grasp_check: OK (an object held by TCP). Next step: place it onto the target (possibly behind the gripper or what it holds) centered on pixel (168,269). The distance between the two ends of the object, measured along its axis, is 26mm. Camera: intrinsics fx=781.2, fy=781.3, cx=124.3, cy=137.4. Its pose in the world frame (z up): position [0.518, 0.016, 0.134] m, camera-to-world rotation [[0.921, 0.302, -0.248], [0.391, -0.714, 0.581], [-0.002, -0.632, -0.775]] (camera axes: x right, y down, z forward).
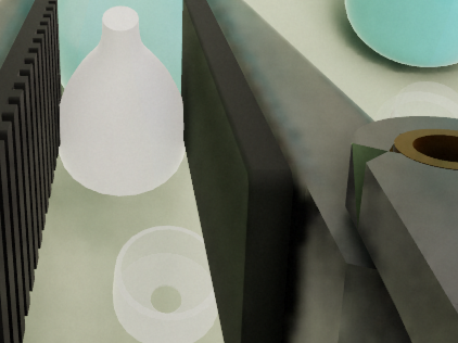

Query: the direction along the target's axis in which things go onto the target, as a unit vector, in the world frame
[0.00, 0.00, -1.00]
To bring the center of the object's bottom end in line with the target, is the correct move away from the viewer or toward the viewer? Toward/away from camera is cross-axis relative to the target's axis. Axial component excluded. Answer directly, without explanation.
toward
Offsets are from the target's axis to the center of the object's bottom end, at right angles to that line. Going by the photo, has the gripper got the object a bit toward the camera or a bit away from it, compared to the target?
A bit away from the camera, 5 mm.
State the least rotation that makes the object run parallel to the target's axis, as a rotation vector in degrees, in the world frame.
[-1, 0, 0]
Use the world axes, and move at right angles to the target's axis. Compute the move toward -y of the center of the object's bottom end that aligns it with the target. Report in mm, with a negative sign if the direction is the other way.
2
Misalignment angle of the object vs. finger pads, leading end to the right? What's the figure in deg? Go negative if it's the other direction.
0
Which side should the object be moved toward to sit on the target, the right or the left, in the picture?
right
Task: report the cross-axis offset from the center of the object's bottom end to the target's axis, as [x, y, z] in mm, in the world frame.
[9.7, -1.8, 0.0]
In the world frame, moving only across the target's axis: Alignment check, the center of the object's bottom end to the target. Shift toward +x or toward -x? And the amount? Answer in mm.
10 mm +x
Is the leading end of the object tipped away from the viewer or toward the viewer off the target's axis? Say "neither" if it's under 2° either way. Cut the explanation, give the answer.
neither
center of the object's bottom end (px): (121, 143)
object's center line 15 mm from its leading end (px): (121, 77)
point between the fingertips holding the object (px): (120, 67)
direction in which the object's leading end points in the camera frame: [0.00, 0.62, 0.78]
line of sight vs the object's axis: 38°
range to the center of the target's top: 14.1 cm
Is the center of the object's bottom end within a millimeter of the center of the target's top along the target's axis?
no
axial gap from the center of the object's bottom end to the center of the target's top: 29 mm
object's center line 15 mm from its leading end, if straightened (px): (121, 76)
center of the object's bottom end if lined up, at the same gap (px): (176, 172)
